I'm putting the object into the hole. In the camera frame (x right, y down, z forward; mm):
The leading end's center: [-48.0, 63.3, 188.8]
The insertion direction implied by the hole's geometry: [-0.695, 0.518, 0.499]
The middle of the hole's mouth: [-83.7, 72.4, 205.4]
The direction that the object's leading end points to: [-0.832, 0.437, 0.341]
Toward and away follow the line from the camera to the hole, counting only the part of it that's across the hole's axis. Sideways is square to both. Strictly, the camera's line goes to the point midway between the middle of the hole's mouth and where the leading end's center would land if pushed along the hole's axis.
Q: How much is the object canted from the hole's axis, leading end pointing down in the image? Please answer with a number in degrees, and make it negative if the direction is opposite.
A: -7

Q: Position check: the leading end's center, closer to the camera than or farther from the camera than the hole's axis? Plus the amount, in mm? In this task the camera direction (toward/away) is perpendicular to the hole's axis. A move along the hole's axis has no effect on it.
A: farther, 4.3 mm

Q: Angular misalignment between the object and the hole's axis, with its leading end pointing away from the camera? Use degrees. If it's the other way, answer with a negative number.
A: -11

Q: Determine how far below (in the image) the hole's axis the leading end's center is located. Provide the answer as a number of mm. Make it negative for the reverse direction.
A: +13.6
